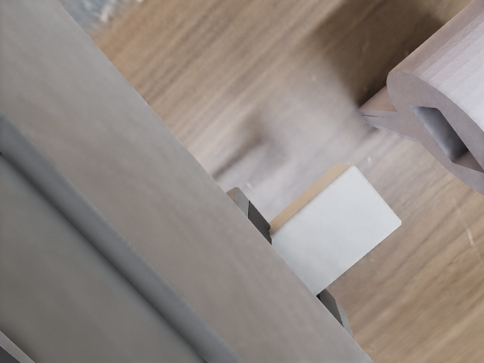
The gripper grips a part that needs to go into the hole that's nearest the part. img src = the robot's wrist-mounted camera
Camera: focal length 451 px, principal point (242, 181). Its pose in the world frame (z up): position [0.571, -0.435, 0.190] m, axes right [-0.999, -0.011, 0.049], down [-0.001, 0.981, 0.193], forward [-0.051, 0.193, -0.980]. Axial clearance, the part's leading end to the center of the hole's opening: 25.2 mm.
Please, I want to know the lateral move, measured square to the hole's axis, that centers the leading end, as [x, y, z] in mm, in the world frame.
[-2.0, 2.2, -1.3]
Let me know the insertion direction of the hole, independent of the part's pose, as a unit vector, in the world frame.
[-0.75, -0.66, 0.00]
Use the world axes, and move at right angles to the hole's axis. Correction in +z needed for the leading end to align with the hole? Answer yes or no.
no
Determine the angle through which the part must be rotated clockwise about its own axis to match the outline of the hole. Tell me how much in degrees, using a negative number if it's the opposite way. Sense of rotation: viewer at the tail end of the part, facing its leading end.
6.6
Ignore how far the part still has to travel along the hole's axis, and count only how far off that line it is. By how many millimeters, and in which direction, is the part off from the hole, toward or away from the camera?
2 mm toward the camera
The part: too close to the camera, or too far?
Too close
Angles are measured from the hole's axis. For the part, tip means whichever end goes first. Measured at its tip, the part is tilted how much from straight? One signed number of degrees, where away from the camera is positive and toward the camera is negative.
+3.6°
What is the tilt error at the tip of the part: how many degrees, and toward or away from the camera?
3.6° away from the camera
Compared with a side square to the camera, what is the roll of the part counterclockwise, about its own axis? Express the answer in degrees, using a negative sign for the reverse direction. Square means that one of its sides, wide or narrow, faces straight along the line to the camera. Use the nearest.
-16.6
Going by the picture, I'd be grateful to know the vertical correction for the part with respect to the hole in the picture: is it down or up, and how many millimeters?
Down, 2 mm
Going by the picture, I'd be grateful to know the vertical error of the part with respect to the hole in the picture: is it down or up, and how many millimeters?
Up, 2 mm
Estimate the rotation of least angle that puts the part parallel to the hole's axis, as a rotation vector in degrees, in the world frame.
[-3, 3, 0]
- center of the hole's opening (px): (445, 137)
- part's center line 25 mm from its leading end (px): (301, 249)
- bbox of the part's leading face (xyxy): [337, 160, 404, 223]
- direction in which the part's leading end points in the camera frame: [0.75, -0.66, -0.02]
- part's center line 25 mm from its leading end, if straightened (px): (299, 247)
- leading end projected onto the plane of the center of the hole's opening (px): (442, 130)
